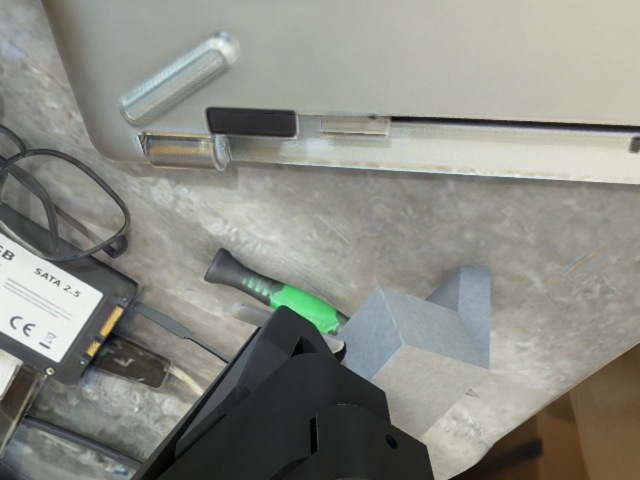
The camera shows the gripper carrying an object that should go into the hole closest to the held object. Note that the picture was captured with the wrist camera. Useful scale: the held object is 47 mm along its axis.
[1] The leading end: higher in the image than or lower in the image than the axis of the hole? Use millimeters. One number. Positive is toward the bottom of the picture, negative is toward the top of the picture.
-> -3.2
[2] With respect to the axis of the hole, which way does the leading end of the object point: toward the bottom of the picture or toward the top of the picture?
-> down
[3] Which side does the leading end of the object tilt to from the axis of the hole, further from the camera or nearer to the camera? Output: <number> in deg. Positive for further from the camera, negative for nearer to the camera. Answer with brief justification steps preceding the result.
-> If it were straight, the object would be seen about 56° from end-on
It's seen about 47° from end-on
Its back end leans 56 - 47 = 9° nearer to the camera, so its leading end points further from the camera
Answer: 9
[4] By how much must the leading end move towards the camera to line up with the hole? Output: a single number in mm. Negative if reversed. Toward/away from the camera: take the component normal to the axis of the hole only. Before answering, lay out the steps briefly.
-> Leading end at [341, 348], hole at [338, 357]
Gap along the axis ≈ 2.5 mm
Pushed straight in, it lands at [347, 350]
Its miss has a component of 7.7 px nearer to the camera
Scale that way ≈ 1.62 px/mm
Offset = 7.7 / 1.62 = 4.8 mm
Answer: -4.8
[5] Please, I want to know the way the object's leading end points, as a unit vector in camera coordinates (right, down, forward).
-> [0.71, 0.36, 0.61]
